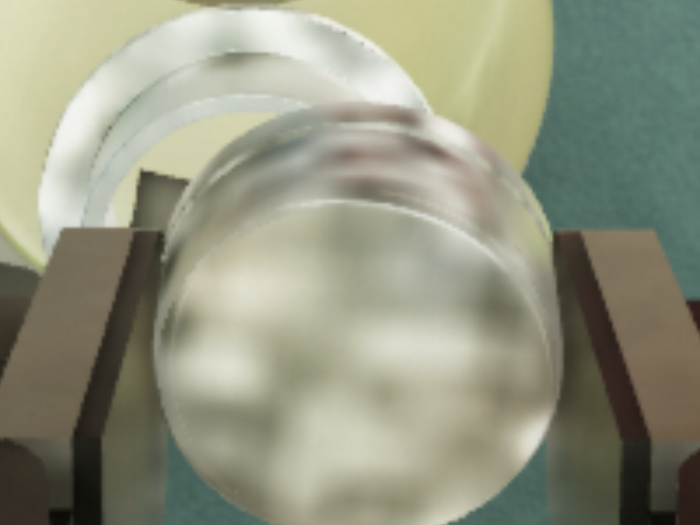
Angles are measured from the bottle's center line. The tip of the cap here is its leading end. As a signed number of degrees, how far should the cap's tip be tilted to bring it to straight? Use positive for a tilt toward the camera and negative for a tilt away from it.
-9.2°
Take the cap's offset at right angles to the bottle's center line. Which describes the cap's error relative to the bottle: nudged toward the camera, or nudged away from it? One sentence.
It's nudged away from the camera.
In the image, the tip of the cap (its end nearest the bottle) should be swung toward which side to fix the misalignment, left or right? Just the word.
left
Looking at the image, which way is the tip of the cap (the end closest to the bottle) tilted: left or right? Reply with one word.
right
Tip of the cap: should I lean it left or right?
Left.
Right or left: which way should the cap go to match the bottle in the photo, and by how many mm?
Left, 7.5 mm
